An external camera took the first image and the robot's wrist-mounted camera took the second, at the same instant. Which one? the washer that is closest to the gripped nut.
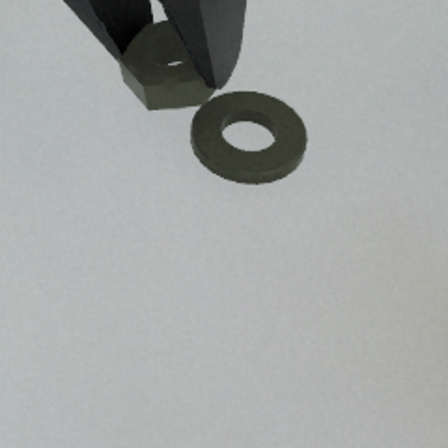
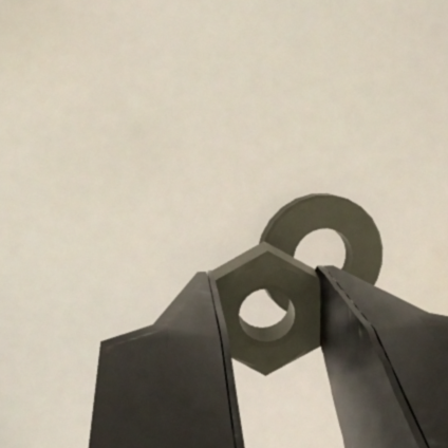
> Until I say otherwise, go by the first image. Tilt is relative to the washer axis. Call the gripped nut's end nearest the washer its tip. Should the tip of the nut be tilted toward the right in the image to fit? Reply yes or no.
no

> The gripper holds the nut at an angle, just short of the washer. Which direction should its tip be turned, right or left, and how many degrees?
Left, 12 degrees

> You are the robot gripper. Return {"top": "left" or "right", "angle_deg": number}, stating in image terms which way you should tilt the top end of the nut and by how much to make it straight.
{"top": "right", "angle_deg": 12}

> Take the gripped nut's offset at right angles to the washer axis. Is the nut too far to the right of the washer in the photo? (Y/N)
N

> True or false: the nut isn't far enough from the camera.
False

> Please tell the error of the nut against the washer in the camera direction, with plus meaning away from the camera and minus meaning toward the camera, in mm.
+1.5 mm

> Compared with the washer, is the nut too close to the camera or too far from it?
Too far
